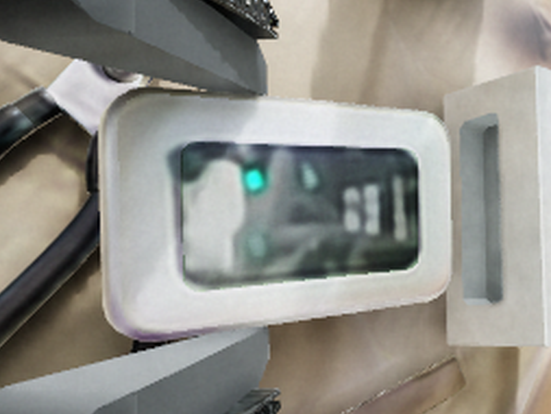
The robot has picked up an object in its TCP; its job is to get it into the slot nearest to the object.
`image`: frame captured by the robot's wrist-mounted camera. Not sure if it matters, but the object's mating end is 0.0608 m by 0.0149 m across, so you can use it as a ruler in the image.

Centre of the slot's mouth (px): (480, 209)
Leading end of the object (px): (441, 205)
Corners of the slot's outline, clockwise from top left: (459, 121), (498, 111), (503, 304), (463, 305)
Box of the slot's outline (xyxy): [459, 111, 503, 305]
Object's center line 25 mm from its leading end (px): (374, 207)
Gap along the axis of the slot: 10.5 mm
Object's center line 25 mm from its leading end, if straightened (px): (381, 198)
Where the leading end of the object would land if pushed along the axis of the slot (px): (464, 208)

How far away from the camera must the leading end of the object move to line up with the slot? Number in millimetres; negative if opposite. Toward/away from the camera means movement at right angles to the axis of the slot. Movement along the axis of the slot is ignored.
-7.7

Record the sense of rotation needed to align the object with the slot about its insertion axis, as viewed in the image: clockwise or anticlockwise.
anticlockwise

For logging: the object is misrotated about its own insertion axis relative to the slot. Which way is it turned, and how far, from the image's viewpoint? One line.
clockwise 7 degrees

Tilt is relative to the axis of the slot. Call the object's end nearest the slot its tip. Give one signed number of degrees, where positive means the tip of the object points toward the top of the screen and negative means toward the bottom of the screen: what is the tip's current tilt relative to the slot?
7

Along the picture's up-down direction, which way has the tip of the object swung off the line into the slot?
Upward

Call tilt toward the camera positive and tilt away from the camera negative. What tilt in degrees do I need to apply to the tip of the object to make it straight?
-8°

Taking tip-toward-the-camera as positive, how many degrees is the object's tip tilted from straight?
8 degrees
